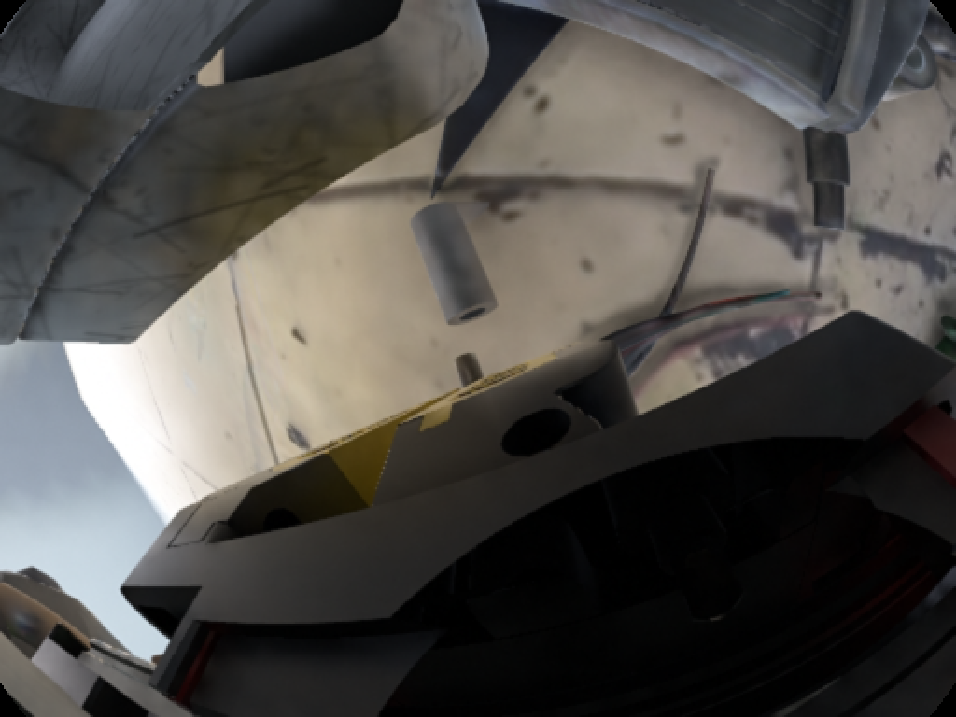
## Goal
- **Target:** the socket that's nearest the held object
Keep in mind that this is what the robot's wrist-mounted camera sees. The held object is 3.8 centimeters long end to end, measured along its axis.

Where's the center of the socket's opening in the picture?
(472, 314)
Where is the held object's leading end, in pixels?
(465, 357)
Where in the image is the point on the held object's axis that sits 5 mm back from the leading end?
(470, 374)
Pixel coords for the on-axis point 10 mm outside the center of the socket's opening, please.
(485, 346)
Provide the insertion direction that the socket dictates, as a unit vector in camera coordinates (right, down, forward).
[-0.36, -0.92, 0.14]
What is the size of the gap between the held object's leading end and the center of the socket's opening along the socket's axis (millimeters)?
10.9 mm
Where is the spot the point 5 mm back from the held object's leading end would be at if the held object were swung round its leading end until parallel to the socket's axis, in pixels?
(471, 374)
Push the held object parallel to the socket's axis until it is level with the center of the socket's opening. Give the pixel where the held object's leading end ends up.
(451, 322)
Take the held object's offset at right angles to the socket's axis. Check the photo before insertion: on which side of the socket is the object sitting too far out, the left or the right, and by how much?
The left, 6.5 mm
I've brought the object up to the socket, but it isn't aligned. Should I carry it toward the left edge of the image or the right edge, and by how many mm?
The right edge, 6.5 mm
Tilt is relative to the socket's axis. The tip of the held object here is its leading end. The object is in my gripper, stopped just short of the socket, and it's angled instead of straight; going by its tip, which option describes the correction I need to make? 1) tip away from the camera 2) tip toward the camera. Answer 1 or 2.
2
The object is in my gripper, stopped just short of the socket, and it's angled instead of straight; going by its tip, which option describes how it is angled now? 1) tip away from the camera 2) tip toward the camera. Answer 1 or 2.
1
